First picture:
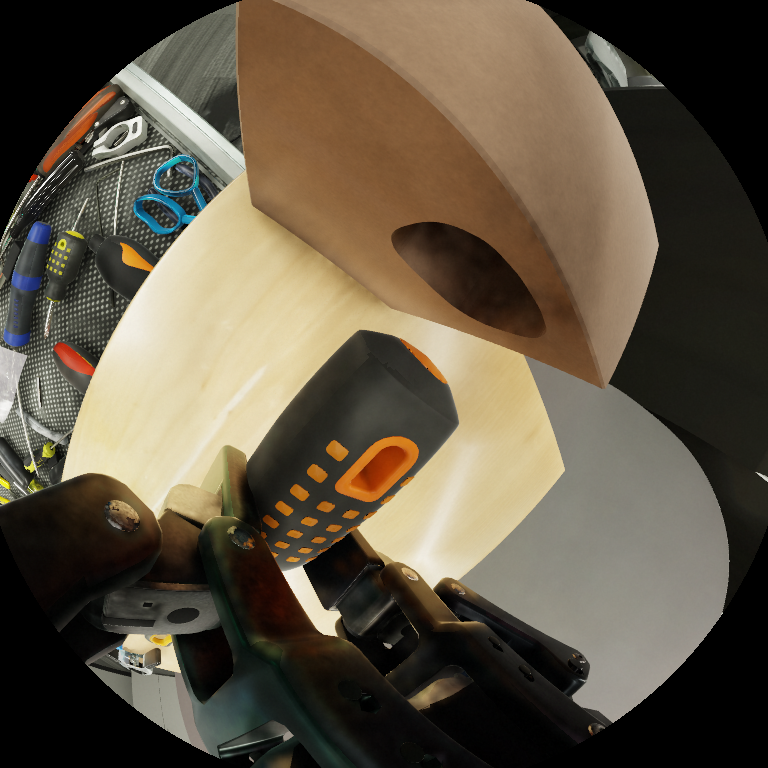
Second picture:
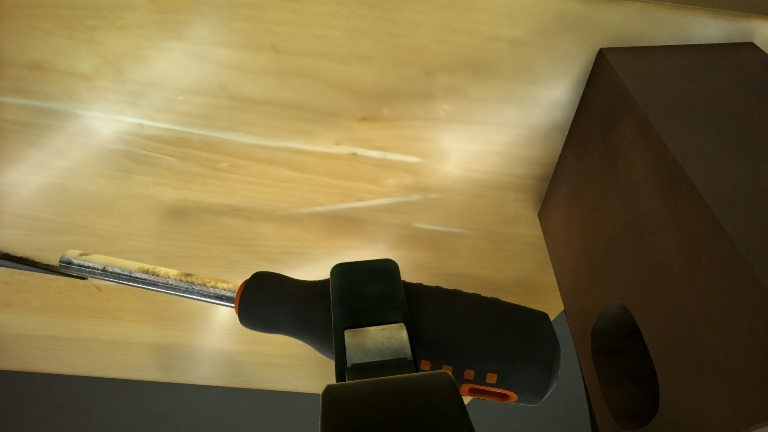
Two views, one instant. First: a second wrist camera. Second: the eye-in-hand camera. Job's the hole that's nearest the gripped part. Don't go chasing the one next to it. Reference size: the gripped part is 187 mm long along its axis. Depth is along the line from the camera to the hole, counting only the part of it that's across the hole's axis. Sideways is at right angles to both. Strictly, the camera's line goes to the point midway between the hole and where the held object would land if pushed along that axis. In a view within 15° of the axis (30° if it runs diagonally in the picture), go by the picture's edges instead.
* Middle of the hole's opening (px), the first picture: (465, 283)
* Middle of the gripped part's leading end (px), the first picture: (427, 356)
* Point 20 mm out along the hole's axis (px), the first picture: (410, 362)
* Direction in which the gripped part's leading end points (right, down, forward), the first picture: [0.66, -0.72, -0.22]
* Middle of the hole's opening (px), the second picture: (619, 364)
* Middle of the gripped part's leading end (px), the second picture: (557, 362)
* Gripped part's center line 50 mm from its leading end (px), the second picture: (402, 330)
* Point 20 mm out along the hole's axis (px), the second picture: (551, 363)
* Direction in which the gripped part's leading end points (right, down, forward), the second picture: [0.97, 0.15, -0.18]
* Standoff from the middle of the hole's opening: 17 mm
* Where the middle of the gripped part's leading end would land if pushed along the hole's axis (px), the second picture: (612, 363)
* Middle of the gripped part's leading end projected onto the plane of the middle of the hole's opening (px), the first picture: (470, 294)

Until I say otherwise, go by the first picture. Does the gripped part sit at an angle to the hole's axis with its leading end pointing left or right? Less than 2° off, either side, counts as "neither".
Right

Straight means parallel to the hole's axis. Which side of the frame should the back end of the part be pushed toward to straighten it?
Right

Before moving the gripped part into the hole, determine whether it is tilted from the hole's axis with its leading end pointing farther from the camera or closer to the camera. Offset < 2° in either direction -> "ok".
Closer

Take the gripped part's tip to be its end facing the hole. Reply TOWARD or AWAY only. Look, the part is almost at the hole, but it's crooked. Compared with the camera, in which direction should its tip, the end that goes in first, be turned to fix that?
AWAY

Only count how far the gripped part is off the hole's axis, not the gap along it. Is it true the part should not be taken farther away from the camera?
Yes

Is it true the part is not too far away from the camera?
No
